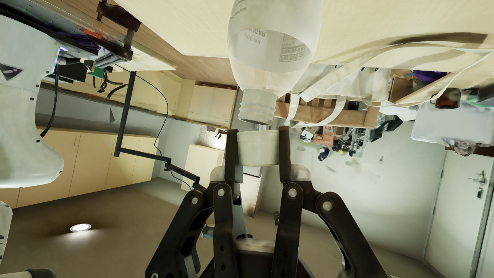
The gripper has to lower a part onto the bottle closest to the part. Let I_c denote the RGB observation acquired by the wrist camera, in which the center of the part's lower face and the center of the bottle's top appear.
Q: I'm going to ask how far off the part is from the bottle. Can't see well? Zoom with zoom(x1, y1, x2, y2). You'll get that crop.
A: zoom(200, 100, 300, 200)
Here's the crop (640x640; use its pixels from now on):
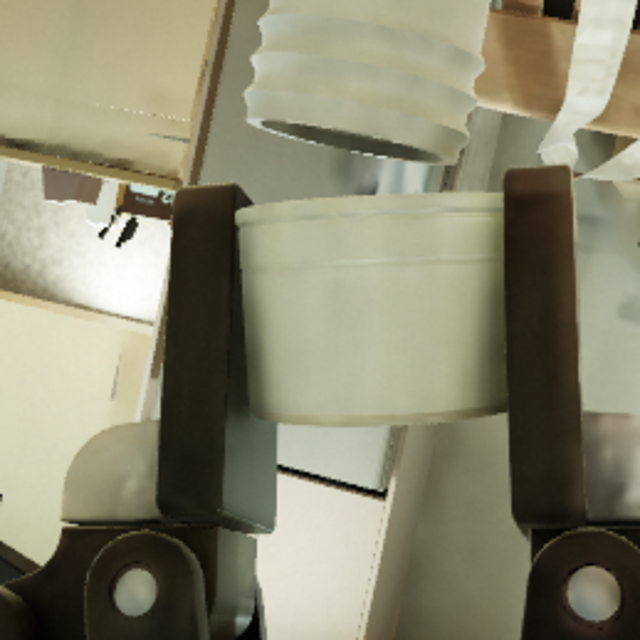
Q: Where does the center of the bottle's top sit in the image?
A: (351, 142)
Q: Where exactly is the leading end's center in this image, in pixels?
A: (376, 204)
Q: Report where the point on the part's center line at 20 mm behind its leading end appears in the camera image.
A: (384, 381)
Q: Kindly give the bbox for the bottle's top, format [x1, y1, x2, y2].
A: [246, 117, 458, 165]
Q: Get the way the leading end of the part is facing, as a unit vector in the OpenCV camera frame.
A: [-0.05, -1.00, 0.03]
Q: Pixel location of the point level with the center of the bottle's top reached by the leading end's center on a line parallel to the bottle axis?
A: (387, 147)
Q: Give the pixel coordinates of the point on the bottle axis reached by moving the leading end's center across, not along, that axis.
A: (339, 198)
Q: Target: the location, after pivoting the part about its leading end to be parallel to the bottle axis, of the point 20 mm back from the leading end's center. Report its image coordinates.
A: (340, 377)
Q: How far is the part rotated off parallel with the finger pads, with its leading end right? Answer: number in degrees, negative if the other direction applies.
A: -0.1
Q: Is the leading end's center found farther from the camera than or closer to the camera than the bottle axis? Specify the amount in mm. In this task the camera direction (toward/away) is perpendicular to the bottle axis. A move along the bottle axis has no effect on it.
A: Unclear from this view: probably between 13.0 mm closer and 0.0 mm. A closer look or another angle would help.
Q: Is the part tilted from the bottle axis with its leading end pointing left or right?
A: left
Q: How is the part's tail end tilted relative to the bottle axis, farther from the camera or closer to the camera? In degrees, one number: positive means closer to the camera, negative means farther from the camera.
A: 1.3
